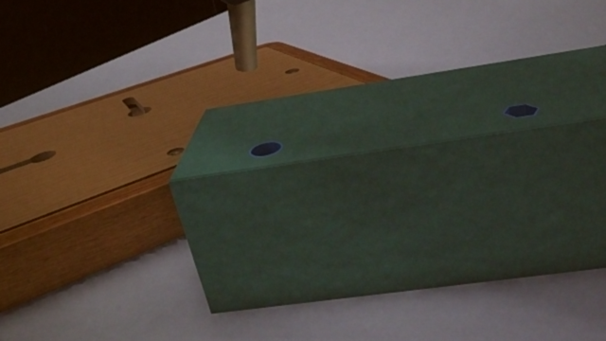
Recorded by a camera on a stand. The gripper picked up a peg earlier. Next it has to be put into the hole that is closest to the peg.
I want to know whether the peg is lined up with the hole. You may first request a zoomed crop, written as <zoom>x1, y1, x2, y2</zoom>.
<zoom>120, 0, 380, 260</zoom>
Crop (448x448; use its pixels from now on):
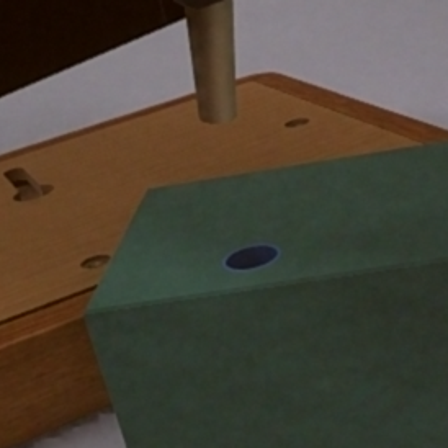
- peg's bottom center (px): (217, 115)
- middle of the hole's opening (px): (251, 257)
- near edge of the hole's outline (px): (253, 268)
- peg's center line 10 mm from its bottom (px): (211, 42)
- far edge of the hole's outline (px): (249, 247)
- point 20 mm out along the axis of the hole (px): (219, 122)
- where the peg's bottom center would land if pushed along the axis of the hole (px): (251, 256)
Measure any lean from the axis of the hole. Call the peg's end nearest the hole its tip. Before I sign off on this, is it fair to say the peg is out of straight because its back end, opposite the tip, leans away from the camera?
No
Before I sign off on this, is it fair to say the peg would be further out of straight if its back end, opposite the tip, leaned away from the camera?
No
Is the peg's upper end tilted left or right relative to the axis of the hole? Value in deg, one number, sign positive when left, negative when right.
-8
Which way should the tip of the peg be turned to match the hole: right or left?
Right
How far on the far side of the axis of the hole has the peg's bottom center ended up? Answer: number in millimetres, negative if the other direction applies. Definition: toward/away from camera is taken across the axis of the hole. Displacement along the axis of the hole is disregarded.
0.3
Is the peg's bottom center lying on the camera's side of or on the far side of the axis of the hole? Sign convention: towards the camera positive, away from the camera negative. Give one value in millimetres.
-0.3
